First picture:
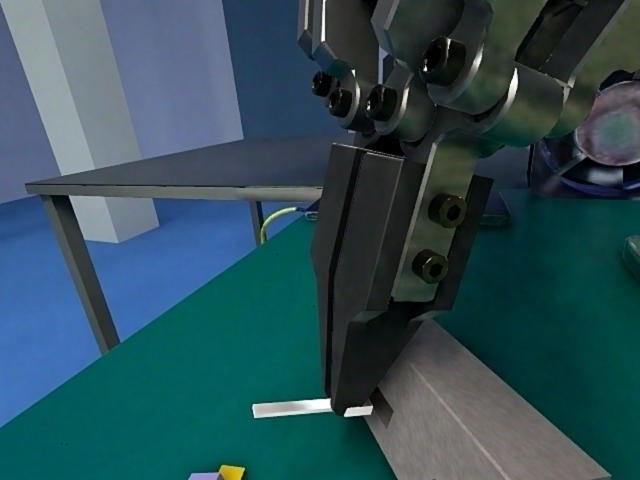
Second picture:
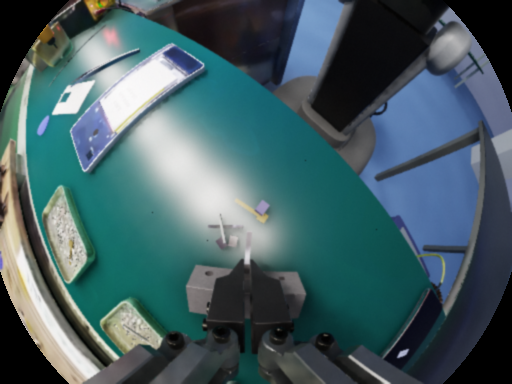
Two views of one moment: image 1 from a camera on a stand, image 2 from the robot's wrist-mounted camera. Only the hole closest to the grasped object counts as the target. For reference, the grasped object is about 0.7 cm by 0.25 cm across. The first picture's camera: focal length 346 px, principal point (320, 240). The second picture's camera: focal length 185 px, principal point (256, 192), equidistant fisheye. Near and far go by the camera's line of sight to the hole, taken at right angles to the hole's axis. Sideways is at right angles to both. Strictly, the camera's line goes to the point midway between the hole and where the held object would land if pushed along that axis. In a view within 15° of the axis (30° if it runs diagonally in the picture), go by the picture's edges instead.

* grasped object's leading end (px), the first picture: (365, 399)
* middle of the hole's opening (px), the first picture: (380, 405)
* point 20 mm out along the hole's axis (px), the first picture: (308, 407)
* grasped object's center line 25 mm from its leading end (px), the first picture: (267, 407)
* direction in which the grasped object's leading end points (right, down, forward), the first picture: [0.93, 0.10, 0.36]
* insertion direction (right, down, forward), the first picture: [0.92, 0.15, 0.37]
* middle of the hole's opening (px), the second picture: (245, 277)
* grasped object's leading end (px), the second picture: (246, 272)
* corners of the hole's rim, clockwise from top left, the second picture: (238, 274), (253, 275), (253, 280), (237, 279)
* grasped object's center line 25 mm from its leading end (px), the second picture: (249, 236)
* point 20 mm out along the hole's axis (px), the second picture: (248, 251)
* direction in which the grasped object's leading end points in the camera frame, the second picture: [-0.09, 0.99, 0.13]
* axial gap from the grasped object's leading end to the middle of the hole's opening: 5.1 mm
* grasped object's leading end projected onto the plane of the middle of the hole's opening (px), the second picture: (245, 278)
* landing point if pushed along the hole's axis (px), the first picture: (383, 399)
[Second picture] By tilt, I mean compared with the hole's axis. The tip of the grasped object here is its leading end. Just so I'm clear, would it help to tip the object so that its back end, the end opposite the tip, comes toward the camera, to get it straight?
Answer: Yes
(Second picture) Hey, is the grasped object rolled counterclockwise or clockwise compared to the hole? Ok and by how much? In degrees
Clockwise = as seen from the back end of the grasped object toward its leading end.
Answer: counterclockwise, 0.8 deg
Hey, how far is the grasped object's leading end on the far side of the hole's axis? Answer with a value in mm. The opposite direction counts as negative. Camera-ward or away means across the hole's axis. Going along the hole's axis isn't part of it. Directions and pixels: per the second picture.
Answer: -1.9
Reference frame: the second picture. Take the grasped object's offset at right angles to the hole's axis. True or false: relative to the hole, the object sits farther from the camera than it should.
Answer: False
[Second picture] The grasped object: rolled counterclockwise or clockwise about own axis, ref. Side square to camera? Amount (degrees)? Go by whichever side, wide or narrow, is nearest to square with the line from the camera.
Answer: Hard to tell from this view: somewhere between 16.0 deg clockwise and 22.0 deg counterclockwise. A closer look or another angle would help.
